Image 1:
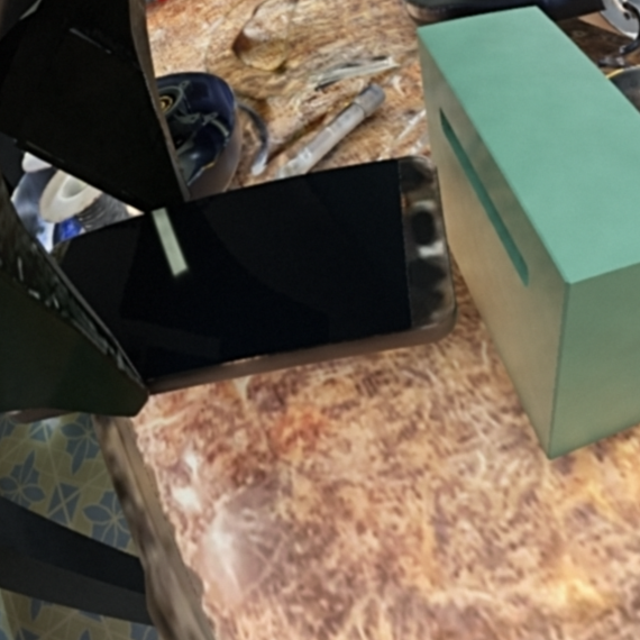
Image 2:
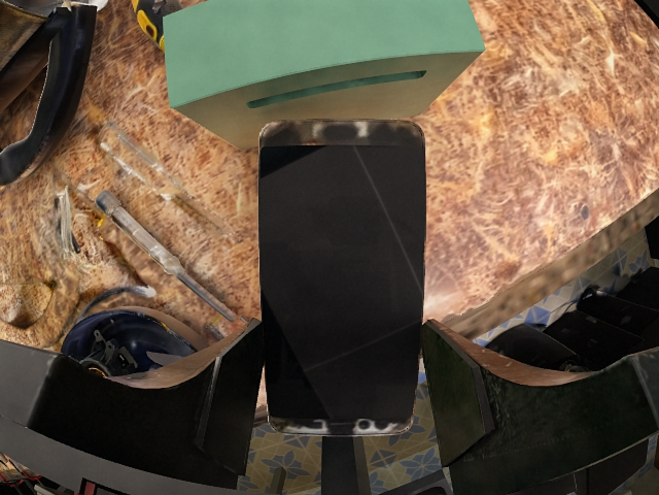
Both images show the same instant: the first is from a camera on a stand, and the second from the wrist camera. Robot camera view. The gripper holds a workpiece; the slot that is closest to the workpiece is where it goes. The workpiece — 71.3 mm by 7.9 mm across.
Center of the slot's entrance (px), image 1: (477, 185)
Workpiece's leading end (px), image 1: (446, 234)
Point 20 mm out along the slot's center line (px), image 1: (407, 206)
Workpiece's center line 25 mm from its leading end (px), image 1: (360, 247)
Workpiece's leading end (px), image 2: (342, 120)
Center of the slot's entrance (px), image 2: (337, 86)
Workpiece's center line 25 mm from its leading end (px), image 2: (342, 177)
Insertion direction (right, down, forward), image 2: [-0.20, -0.97, -0.11]
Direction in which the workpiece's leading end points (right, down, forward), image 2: [0.00, -1.00, -0.09]
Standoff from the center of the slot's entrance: 10.5 mm
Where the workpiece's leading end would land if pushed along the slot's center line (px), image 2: (337, 98)
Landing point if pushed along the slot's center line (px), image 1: (480, 223)
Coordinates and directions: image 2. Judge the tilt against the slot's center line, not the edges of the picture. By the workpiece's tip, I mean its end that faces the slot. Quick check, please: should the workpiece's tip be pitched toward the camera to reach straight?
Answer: Yes
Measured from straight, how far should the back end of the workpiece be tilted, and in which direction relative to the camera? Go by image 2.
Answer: 2.8°, away from the camera
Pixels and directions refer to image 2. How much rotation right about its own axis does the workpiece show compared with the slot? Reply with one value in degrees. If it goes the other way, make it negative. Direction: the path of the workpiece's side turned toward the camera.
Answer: -1.0
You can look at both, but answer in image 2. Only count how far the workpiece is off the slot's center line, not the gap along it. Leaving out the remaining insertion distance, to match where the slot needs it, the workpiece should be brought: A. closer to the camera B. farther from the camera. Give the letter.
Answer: A
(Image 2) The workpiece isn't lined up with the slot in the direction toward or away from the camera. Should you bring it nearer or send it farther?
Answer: Nearer
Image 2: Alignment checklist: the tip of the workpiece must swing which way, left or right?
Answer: left
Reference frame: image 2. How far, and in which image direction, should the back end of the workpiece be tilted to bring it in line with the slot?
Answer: 11.3° to the right
